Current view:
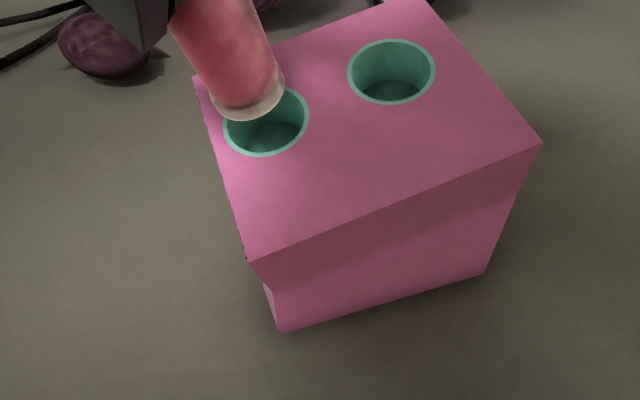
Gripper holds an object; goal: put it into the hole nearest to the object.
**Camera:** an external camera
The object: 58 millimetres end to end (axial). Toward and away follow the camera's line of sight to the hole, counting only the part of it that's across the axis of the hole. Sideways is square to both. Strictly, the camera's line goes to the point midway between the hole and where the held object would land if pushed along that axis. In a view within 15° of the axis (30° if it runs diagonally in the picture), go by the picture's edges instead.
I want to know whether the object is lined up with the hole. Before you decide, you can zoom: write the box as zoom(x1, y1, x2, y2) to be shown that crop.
zoom(120, 0, 370, 250)
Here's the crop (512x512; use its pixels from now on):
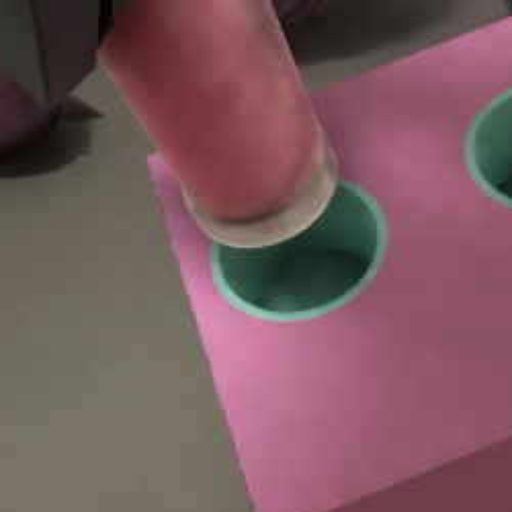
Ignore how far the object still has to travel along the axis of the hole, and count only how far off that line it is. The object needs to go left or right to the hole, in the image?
Right
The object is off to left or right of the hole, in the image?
Left
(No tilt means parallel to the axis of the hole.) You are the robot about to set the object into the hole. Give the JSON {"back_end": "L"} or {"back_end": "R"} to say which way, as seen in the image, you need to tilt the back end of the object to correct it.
{"back_end": "R"}
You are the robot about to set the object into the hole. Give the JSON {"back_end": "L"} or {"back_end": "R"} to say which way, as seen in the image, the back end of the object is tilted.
{"back_end": "L"}
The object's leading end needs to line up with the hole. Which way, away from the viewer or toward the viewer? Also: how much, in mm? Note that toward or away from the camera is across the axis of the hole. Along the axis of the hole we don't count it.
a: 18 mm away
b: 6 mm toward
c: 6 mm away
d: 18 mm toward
b
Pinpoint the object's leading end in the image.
(265, 187)
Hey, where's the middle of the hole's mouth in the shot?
(297, 243)
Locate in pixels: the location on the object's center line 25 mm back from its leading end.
(187, 36)
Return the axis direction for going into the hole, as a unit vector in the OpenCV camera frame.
[0.15, 0.48, 0.87]
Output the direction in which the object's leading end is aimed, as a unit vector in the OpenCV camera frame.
[0.21, 0.45, 0.87]
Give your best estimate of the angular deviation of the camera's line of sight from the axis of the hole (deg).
42°
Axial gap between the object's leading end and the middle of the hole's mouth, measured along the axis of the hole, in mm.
6 mm
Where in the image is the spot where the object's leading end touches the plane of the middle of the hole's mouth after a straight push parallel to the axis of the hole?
(277, 216)
